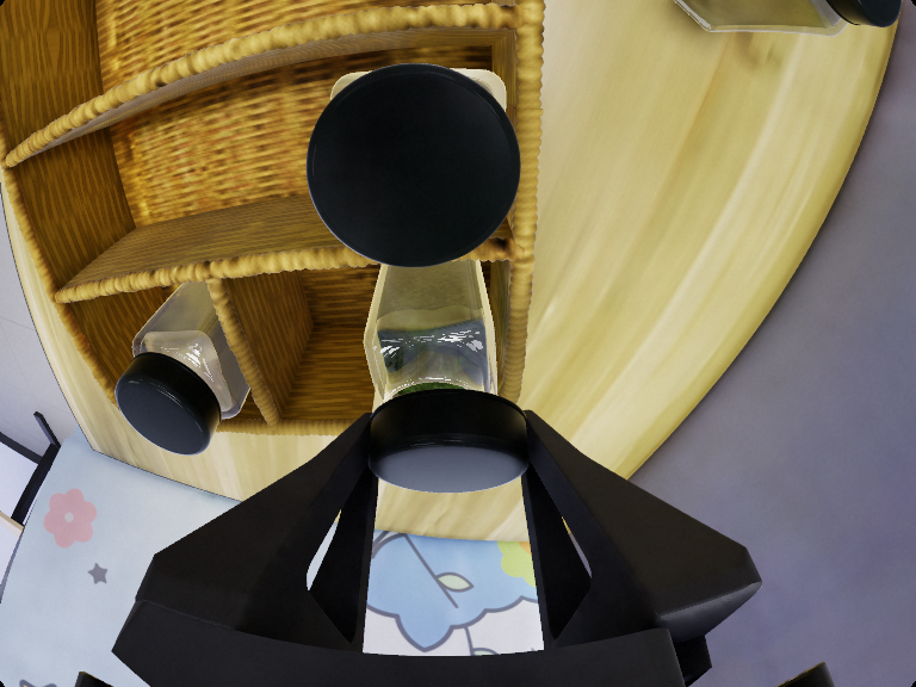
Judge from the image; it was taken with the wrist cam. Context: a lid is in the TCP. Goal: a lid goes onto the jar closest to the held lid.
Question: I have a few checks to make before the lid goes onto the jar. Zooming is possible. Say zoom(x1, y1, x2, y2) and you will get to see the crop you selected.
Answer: zoom(310, 280, 620, 590)
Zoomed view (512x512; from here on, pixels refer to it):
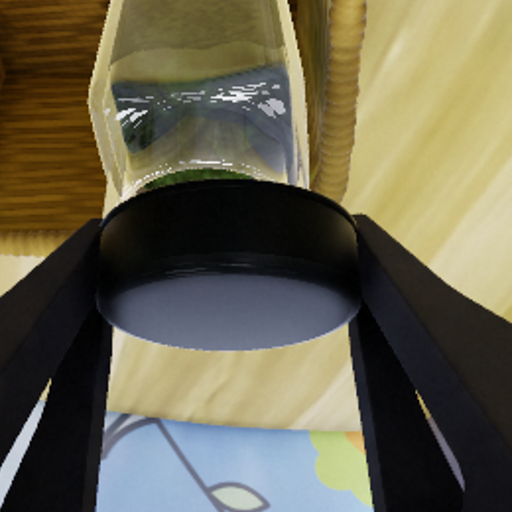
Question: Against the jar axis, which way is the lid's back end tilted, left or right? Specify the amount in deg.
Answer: Left, 1°
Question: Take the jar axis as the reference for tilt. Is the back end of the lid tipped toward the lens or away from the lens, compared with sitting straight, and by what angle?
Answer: Away from the lens, 15°
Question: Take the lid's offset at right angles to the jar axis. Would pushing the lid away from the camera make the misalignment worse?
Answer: No
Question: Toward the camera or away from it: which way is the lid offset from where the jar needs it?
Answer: Toward
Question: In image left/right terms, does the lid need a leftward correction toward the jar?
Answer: Yes
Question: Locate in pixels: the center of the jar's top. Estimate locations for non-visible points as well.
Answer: [205, 235]
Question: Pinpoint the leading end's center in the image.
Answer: [228, 243]
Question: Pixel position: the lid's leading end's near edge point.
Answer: [229, 176]
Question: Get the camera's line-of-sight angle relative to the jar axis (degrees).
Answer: 50°
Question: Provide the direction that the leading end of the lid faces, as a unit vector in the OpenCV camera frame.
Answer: [-0.02, -0.79, 0.61]
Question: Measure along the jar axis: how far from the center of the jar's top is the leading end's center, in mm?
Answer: 5.9 mm
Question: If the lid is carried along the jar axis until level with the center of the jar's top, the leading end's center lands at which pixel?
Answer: [227, 217]
